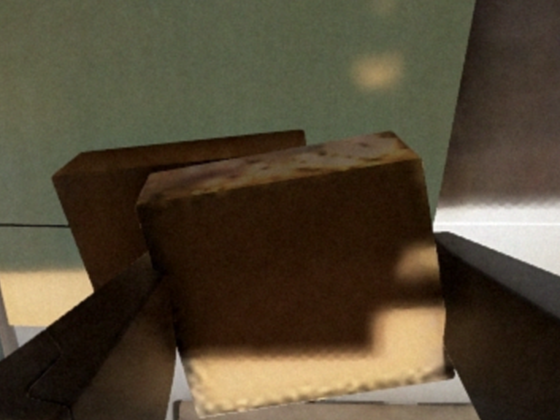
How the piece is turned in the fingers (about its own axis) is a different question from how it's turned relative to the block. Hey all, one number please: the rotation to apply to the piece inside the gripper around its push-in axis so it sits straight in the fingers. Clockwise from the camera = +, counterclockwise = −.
8°
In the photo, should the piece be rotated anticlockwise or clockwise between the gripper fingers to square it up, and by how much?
It should be rotated 8° clockwise between the fingers.
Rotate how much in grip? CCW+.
-8°
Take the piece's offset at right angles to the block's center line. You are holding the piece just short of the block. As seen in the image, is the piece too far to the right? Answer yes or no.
Yes
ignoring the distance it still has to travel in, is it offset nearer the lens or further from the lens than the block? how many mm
nearer the lens, 3 mm
